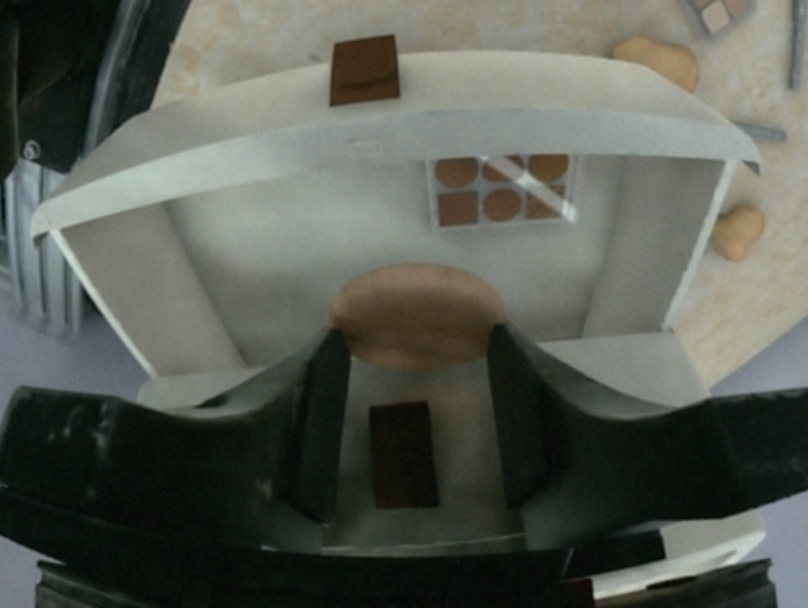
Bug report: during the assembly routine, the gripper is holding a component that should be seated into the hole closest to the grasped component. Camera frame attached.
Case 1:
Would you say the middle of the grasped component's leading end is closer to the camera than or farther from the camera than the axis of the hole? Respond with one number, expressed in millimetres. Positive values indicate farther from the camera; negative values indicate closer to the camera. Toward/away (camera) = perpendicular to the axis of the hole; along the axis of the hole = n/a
6.5
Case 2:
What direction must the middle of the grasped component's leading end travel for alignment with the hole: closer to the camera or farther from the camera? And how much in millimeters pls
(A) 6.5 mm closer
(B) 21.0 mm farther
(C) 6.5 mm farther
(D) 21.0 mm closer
A
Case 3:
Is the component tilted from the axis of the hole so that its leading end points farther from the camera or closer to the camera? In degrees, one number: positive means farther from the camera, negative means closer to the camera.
-12
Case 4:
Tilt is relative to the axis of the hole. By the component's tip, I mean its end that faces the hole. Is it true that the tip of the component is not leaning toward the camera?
No
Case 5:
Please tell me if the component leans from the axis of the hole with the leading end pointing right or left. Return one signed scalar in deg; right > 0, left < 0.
2
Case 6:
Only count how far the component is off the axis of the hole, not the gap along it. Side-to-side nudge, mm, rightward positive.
-9.9 mm
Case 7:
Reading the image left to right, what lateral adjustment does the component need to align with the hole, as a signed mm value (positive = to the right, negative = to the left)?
-9.9 mm
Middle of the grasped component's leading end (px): x=417, y=313
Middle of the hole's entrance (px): x=386, y=278
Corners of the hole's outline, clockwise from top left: x=58, y=228, x=726, y=160, x=660, y=328, x=157, y=374
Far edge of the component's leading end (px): x=417, y=351
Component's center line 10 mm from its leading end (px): x=418, y=339
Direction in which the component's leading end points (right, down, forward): [-0.04, -0.86, 0.51]
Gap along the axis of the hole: 10.6 mm
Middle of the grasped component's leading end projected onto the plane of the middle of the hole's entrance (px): x=416, y=291
